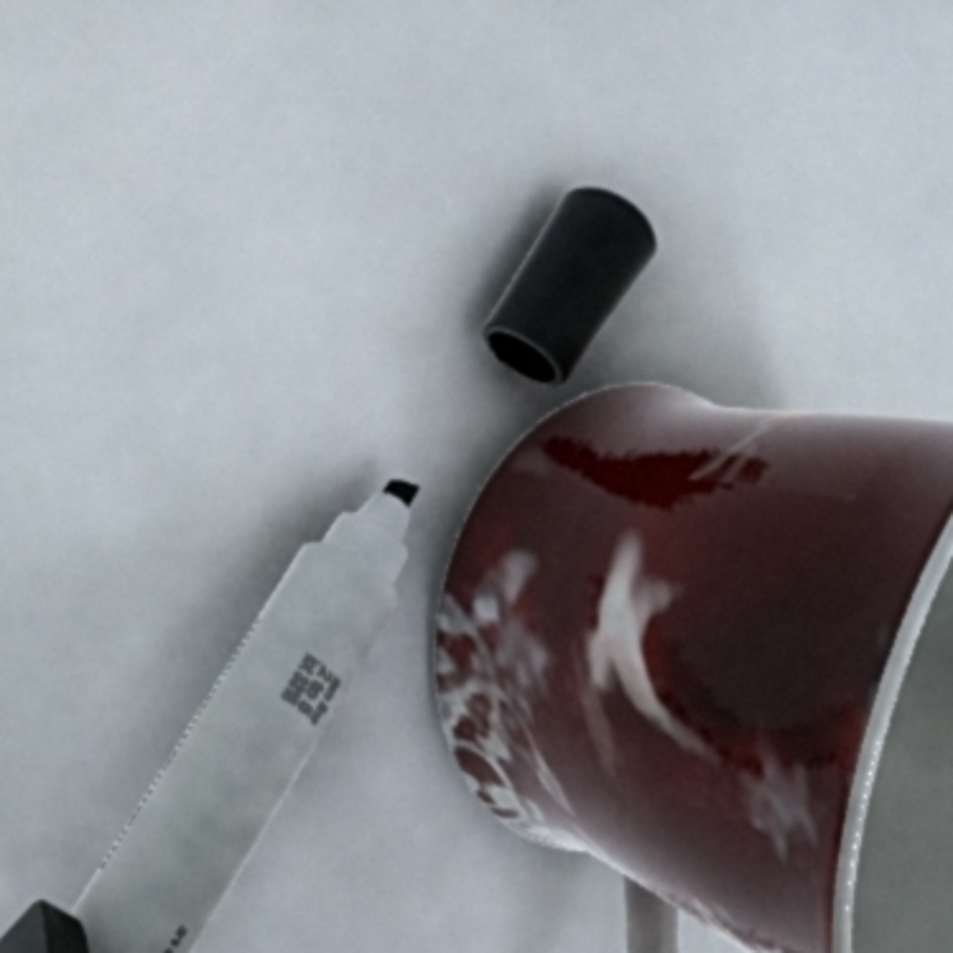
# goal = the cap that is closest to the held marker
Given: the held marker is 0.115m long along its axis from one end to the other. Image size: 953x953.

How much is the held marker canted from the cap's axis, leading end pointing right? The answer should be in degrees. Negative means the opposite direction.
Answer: -4
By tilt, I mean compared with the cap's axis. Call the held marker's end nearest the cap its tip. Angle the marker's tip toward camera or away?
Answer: toward
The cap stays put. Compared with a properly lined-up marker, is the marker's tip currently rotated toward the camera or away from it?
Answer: The tip is rotated 15° away from the camera.
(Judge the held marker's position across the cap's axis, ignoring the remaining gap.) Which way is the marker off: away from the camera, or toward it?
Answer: toward
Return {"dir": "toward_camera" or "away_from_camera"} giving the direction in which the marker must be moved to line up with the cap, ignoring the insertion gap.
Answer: {"dir": "away_from_camera"}
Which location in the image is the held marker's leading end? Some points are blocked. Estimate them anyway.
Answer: (409, 480)
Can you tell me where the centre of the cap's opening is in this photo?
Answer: (522, 356)
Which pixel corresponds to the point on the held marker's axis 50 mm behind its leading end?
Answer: (247, 750)
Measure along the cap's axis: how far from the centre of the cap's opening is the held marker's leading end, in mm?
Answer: 30.1 mm
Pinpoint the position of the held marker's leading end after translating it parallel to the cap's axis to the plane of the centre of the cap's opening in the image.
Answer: (509, 335)
